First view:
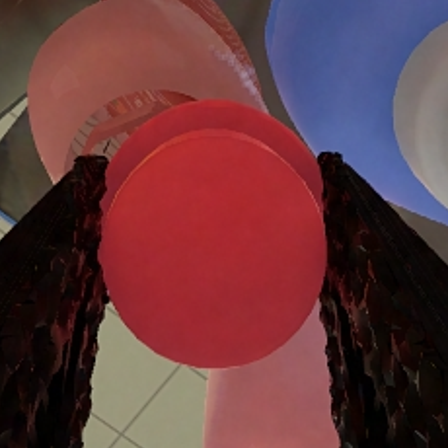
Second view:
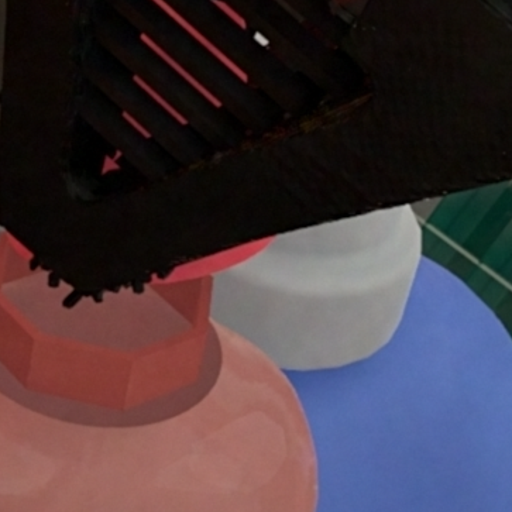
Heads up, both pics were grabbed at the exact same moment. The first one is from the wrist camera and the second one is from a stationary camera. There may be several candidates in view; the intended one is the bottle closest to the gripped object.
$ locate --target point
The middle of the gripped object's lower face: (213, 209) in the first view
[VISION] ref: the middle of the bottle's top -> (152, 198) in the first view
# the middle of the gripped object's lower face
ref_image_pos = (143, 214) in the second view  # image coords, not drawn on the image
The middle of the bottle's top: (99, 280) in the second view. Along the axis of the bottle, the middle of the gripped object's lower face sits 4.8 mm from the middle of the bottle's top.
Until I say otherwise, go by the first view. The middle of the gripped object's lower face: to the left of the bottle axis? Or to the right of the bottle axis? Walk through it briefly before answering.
Leading end at (213, 209), bottle at (152, 198)
Gap along the axis ≈ 4.8 mm
Pushed straight on, it lands at (212, 198)
Its miss has a component of 60.3 px to the right
Scale that way ≈ 5.79 px/mm
Offset = 60.3 / 5.79 = 10.4 mm
Final answer: right
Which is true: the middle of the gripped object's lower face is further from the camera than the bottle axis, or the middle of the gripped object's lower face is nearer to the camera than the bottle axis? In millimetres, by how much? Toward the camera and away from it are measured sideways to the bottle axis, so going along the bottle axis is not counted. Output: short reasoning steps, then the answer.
The first view: leading end at (213, 209), bottle at (152, 198)
The second view: leading end at (143, 214), bottle at (99, 280)
Let g be the gap along the axis, d the offset away from the first view's camera, and s the offset to the right in the first view
s ≈ 10.4 mm
In the first view it looks -0.1 mm out along the axis: 0.4 g + 0.91 d - 0.11 s = -0.1
In the second view it looks 9.5 mm out along the axis: 0.81 g - 0.28 d + 0.51 s = 9.5
Solving: g = 4.8 mm, d = -1.0 mm
Final answer: nearer, 1.0 mm
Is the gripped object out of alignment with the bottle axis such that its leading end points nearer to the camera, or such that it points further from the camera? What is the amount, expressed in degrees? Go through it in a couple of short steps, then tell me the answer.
If it were straight, the gripped object would be seen about 24° from end-on
It's seen about 10° from end-on
Its rear end leans 24 - 10 = 14° nearer to the camera, so its leading end points further from the camera
Final answer: further, 14 degrees
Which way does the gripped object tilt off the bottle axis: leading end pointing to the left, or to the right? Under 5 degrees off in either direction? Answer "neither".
neither
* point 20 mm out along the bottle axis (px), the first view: (139, 257)
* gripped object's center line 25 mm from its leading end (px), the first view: (214, 248)
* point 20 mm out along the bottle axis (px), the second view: (123, 146)
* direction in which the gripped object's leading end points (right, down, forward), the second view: [0.08, 0.94, 0.34]
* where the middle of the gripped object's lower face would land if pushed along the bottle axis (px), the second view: (137, 244)
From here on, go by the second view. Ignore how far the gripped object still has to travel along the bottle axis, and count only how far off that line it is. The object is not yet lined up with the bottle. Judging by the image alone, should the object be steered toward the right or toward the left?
Toward the left
